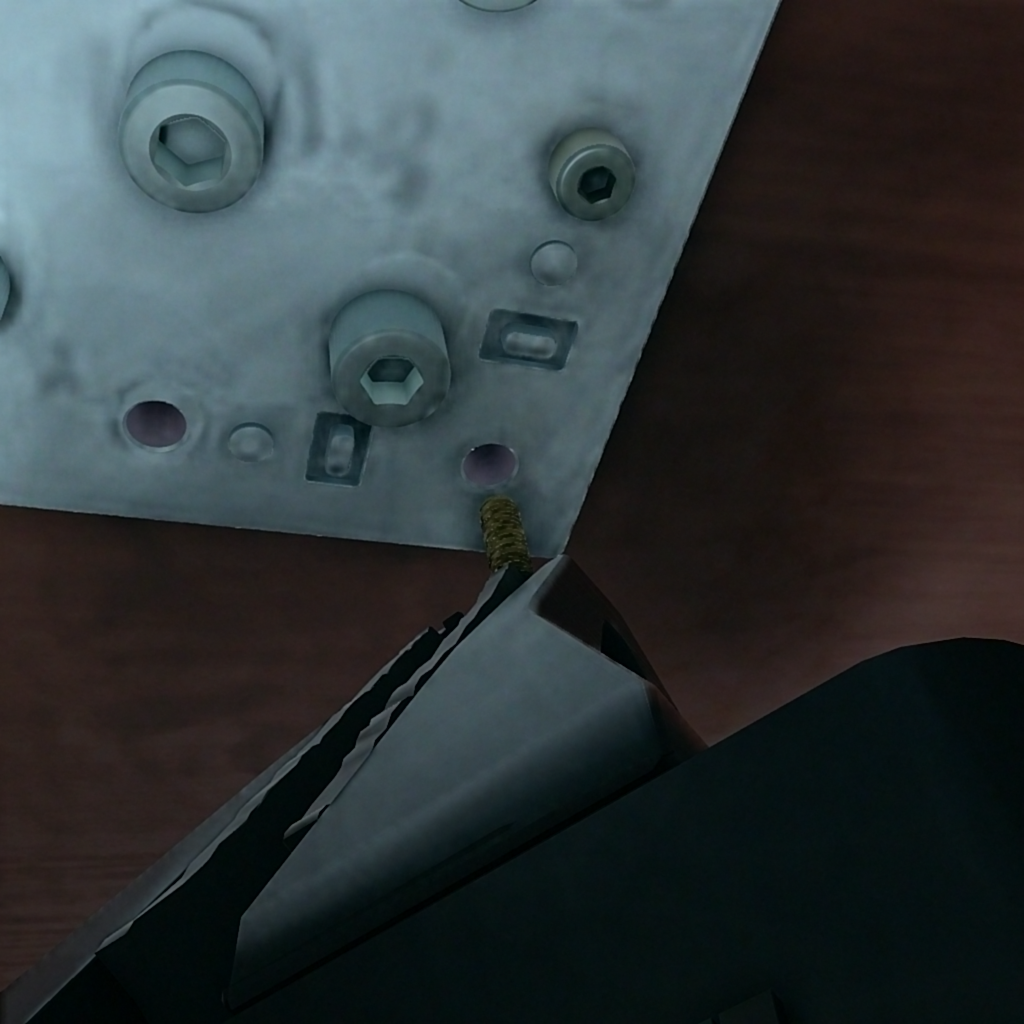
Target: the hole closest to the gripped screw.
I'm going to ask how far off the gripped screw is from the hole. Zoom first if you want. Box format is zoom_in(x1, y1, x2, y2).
zoom_in(400, 390, 600, 590)
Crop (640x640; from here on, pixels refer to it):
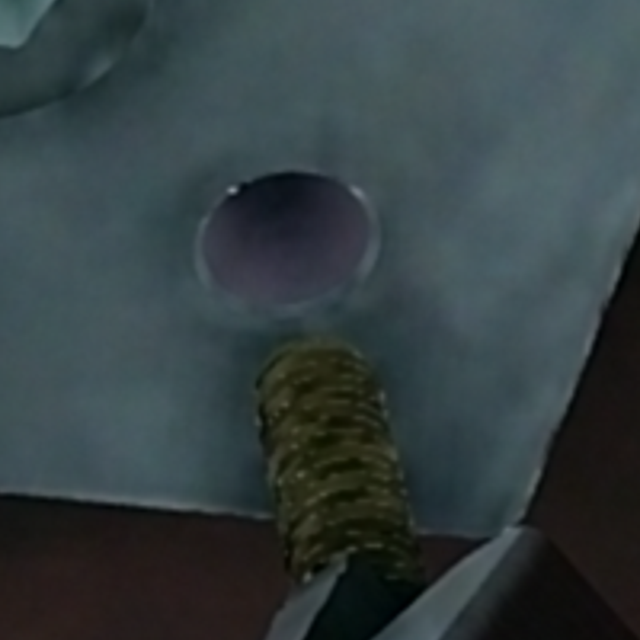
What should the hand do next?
Shift the gripped screw 4.0 mm toward the viewer. Then slide it straight in.
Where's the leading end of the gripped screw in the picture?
[313, 371]
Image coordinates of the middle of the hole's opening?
[287, 244]
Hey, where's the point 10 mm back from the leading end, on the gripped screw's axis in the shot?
[351, 544]
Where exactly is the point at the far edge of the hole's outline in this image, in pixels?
[302, 308]
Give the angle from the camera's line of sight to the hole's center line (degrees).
39 degrees
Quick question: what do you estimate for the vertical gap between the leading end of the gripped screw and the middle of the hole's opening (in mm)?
3.0 mm
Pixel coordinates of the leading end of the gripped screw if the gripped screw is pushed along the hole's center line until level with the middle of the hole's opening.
[302, 322]
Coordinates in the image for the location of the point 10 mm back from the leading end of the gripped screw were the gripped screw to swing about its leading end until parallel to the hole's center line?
[353, 547]
